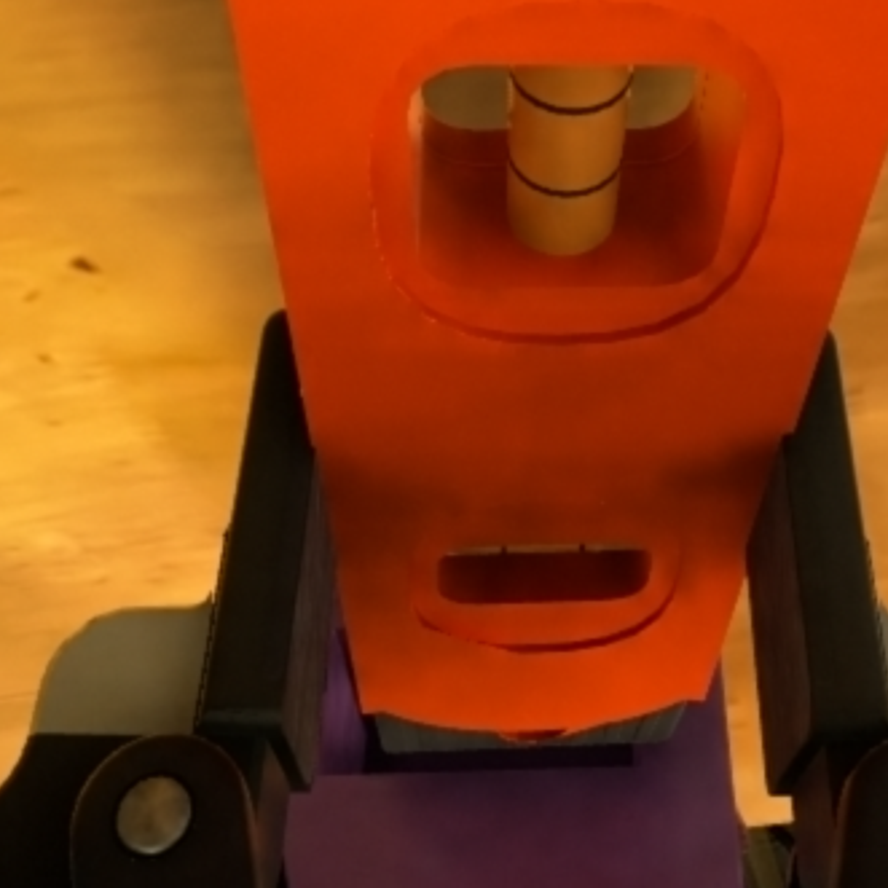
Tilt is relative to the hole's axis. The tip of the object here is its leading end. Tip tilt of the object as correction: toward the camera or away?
As correction, the tip should be tilted 3° toward the camera.

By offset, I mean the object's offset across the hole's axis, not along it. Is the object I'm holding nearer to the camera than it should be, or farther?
It's nearer than it should be.

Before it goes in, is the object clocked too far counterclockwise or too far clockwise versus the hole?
counterclockwise

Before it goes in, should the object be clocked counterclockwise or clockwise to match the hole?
clockwise

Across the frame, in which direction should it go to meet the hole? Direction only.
left

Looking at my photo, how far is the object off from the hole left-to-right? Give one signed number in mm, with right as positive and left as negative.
+5.7 mm

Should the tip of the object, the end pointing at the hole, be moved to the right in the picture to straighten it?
Yes

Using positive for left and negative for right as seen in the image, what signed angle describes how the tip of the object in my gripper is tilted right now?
3°
